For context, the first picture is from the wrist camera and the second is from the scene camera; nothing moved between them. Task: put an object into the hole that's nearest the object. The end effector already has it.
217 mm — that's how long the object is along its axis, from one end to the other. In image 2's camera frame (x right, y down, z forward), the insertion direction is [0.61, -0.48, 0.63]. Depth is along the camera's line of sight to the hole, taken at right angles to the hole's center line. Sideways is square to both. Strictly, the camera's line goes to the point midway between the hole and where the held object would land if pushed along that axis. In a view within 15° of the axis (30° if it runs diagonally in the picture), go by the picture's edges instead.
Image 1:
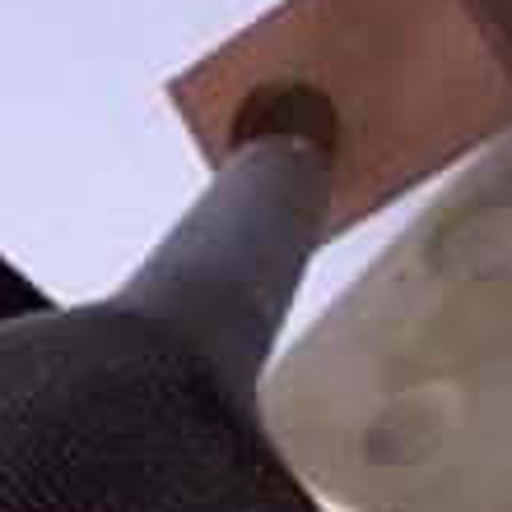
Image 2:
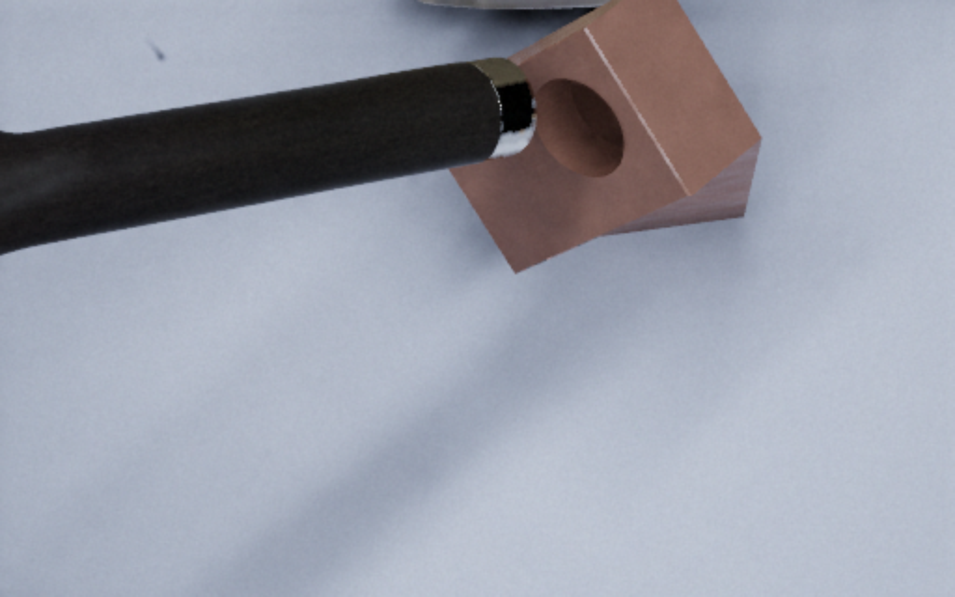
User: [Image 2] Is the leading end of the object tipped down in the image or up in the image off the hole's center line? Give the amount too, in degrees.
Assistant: Down, 20°
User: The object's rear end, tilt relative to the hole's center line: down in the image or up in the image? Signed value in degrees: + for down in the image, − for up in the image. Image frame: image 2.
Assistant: -20
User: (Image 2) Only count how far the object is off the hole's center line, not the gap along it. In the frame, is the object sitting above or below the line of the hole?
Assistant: Above
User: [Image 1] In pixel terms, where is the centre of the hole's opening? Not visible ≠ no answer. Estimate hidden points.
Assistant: [284, 133]
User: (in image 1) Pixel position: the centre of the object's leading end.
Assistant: [279, 186]
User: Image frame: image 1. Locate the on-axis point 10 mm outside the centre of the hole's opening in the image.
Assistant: [263, 127]
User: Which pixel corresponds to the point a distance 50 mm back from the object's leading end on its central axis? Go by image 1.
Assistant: [232, 254]
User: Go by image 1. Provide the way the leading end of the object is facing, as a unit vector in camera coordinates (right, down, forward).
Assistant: [0.15, -0.31, 0.94]
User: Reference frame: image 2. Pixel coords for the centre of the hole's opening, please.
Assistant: [578, 128]
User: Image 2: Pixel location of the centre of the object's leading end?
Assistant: [509, 105]
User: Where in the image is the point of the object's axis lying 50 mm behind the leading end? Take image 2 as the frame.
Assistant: [284, 143]
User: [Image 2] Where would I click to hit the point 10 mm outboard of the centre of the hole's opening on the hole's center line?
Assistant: [546, 151]
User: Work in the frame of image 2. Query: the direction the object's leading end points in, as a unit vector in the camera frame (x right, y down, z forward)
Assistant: [0.79, -0.18, 0.59]
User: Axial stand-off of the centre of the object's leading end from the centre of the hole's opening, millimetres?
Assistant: 13.3 mm
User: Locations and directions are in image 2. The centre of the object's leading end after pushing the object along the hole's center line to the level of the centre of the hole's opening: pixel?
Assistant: [551, 74]
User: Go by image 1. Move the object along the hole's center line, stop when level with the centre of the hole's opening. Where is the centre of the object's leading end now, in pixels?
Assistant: [306, 192]
